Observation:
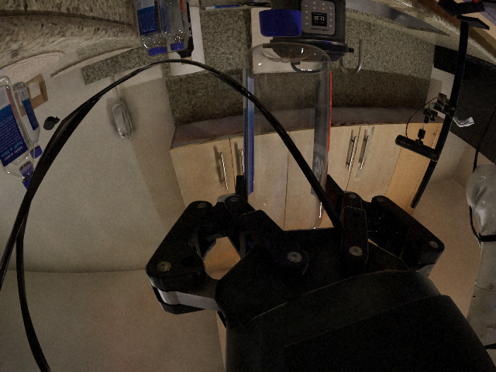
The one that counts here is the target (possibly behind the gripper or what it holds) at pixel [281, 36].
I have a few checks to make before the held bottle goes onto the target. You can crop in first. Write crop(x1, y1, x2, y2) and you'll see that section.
crop(200, 10, 370, 180)
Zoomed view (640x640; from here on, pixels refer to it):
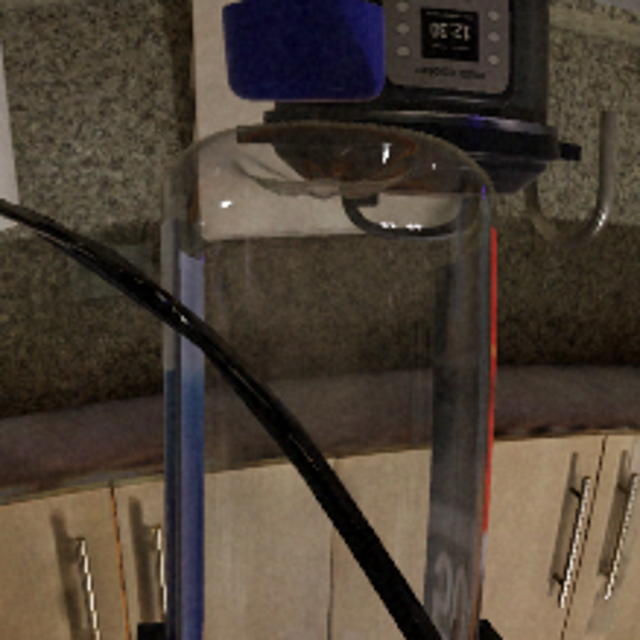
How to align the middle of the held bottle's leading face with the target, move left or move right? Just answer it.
Left
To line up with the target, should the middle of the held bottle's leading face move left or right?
Left
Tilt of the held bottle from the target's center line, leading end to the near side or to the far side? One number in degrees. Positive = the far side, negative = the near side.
20
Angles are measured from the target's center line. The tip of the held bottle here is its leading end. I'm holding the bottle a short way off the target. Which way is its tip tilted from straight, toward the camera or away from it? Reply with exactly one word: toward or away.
away
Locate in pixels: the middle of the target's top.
[307, 101]
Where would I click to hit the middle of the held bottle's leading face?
[324, 156]
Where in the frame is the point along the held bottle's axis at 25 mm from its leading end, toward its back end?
[325, 276]
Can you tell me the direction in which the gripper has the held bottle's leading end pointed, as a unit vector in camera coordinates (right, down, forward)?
[-0.01, -0.95, -0.32]
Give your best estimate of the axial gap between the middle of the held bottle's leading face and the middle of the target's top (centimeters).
1.16
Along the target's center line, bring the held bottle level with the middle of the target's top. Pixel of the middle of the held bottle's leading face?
[322, 100]
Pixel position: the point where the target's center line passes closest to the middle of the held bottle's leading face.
[308, 155]
